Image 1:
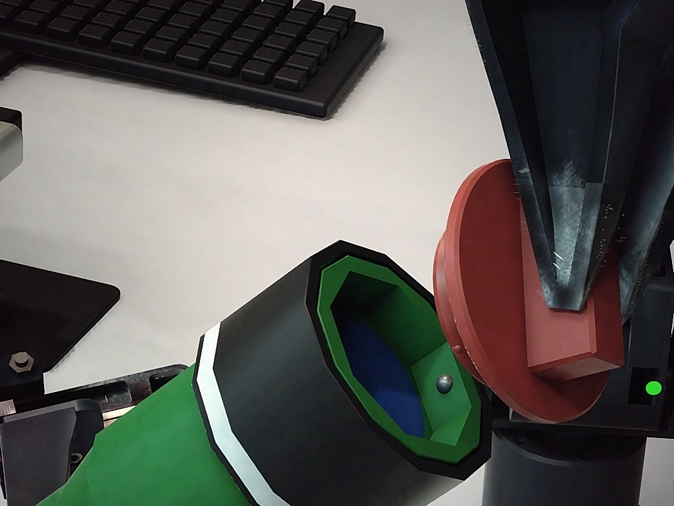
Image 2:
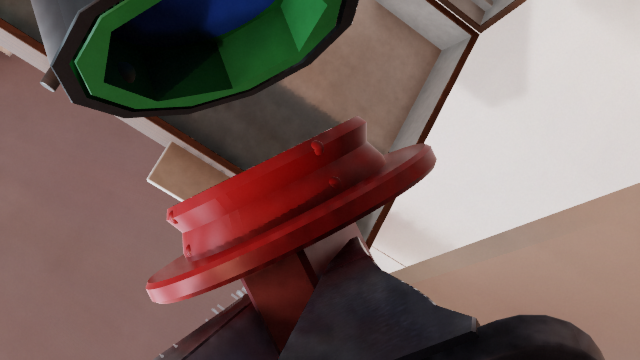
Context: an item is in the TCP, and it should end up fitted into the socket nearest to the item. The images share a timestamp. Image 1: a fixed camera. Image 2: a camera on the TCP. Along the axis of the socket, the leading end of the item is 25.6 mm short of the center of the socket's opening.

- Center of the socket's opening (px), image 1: (402, 358)
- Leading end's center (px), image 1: (488, 302)
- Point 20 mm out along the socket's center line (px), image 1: (468, 312)
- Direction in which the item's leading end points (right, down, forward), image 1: [-0.76, 0.23, 0.61]
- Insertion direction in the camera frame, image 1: [-0.71, 0.52, 0.48]
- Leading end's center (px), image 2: (263, 161)
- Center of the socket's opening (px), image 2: (217, 43)
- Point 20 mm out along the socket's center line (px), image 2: (250, 135)
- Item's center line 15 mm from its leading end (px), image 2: (298, 233)
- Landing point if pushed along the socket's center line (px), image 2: (219, 44)
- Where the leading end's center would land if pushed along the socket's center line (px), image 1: (403, 360)
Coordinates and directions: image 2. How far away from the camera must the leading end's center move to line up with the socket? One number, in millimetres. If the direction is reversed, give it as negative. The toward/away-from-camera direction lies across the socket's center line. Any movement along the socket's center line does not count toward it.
0
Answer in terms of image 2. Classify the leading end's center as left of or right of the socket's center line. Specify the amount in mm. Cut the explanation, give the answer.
0 mm
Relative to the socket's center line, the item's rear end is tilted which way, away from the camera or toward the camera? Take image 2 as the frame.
Away
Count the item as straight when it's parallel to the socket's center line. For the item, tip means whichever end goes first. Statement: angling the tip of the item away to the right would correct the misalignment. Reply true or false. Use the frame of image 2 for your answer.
true
